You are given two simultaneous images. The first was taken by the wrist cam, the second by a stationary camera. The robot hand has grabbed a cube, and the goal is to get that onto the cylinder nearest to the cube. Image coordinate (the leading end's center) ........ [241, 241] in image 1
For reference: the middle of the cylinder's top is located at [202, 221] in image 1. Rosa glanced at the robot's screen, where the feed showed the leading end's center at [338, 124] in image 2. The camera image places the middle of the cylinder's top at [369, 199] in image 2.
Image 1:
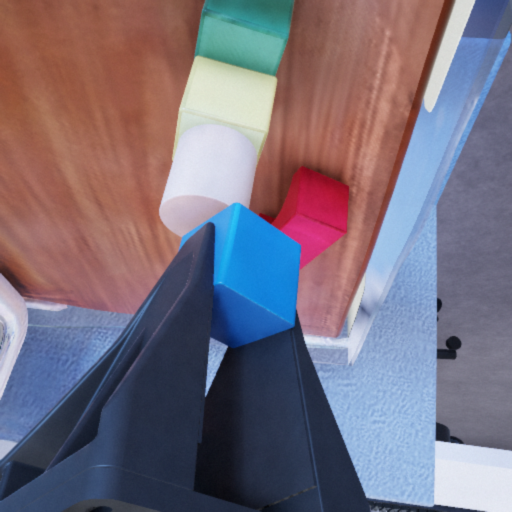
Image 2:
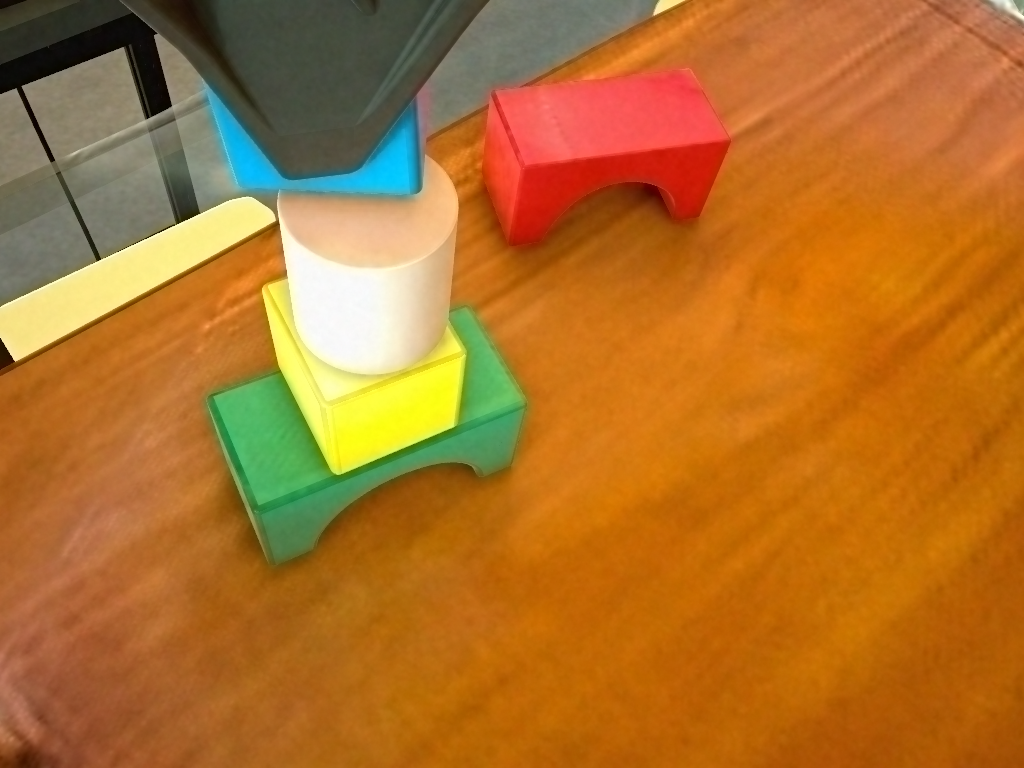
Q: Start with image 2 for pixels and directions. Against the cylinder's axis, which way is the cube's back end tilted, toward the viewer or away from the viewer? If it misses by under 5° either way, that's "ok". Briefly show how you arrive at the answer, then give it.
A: If it were straight, the cube would be seen about 48° from end-on
It's seen about 46° from end-on
Its back end leans 48 - 46 = 2° toward the viewer, so its leading end points away from the viewer
Final answer: ok
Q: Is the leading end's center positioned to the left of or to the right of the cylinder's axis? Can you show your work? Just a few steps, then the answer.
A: Leading end at [338, 124], cylinder at [369, 199]
Gap along the axis ≈ 3.4 mm
Pushed straight on, it lands at [339, 140]
Its miss has a component of 27.3 px to the left
Scale that way ≈ 6.24 px/mm
Offset = 27.3 / 6.24 = 4.4 mm
Final answer: left
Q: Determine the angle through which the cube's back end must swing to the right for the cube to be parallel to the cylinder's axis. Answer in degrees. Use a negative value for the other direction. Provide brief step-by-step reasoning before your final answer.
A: Leading end at [338, 124]
10 mm back along its center line: [329, 76]
If it were straight, that would be at [334, 74]
The difference has a component of 5.0 px to the left
At about 6.65 px/mm, that's 5.0 / 6.65 = 0.8 mm
Its back end leans asin(0.8 / 10) = 5° that way, so its leading end points to the right
Final answer: +5
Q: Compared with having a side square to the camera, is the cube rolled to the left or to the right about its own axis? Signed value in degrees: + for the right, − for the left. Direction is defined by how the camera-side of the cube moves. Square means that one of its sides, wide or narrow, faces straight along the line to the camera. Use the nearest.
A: -13
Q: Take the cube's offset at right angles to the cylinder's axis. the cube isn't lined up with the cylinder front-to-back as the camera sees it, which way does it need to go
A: forward, toward the camera
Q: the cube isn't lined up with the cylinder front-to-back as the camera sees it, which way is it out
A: back, away from the camera
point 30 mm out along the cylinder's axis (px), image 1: [182, 304]
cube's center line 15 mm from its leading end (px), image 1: [234, 279]
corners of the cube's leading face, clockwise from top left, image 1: [180, 237], [236, 199], [303, 246], [245, 275]
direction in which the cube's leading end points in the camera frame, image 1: [0.12, -0.81, 0.57]
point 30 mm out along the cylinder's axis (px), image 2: [364, 39]
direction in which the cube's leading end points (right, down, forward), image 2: [-0.04, 0.49, 0.87]
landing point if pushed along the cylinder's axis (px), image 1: [242, 232]
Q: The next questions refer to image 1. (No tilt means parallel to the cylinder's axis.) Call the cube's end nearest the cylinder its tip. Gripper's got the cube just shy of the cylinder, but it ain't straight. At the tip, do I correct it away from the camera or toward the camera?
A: Toward
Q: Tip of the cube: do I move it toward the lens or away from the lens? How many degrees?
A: Toward the lens, 5°
